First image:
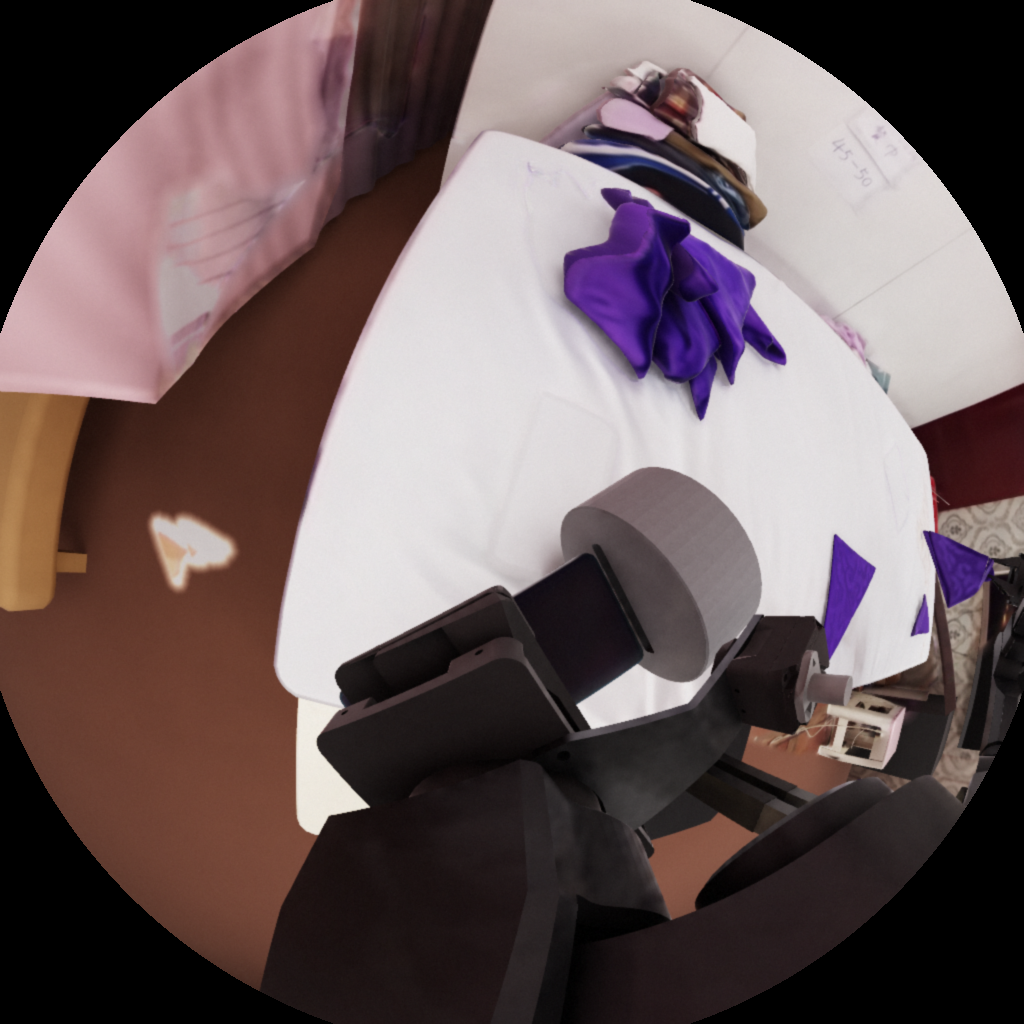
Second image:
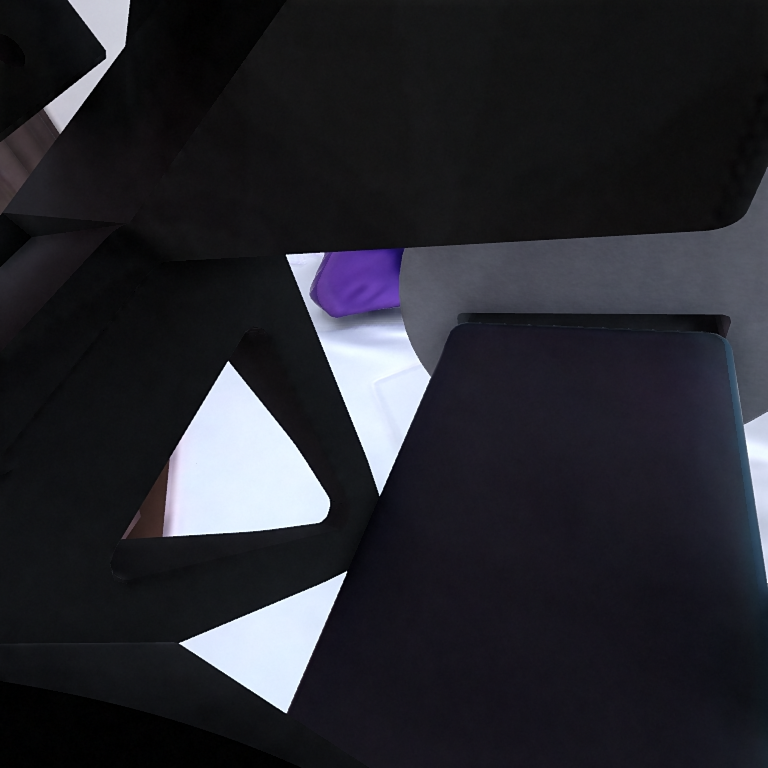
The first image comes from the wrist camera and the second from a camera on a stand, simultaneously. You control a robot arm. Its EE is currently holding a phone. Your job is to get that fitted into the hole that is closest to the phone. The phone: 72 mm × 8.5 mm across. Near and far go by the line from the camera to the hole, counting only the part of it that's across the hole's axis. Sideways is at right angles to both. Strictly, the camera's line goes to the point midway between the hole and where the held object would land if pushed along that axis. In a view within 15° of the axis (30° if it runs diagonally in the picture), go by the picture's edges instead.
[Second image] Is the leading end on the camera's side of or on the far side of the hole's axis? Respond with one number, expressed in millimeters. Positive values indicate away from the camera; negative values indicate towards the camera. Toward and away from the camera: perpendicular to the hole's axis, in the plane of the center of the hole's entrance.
0
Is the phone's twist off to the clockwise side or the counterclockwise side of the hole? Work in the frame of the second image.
clockwise
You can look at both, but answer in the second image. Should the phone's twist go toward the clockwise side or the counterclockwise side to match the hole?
counterclockwise
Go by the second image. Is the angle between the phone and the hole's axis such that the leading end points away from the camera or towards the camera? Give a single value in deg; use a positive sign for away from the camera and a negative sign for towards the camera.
-8
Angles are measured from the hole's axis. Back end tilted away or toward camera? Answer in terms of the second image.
away
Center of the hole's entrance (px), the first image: (624, 601)
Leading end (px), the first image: (619, 605)
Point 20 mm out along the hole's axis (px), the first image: (597, 622)
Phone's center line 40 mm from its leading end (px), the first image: (557, 646)
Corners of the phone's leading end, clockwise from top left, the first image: (589, 551), (594, 552), (646, 655), (639, 651)
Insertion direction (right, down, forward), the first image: [0.83, -0.47, 0.30]
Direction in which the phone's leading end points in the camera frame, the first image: [0.86, -0.49, 0.16]
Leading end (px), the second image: (571, 334)
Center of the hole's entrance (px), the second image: (572, 326)
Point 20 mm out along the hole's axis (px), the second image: (564, 367)
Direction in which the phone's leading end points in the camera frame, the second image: [0.38, -0.75, 0.54]
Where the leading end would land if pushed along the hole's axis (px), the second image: (572, 326)
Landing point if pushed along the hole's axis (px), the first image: (624, 601)
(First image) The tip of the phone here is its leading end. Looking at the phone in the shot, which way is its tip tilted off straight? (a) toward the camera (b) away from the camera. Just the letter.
a
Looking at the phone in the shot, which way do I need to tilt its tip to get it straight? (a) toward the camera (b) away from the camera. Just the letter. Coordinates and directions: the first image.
b
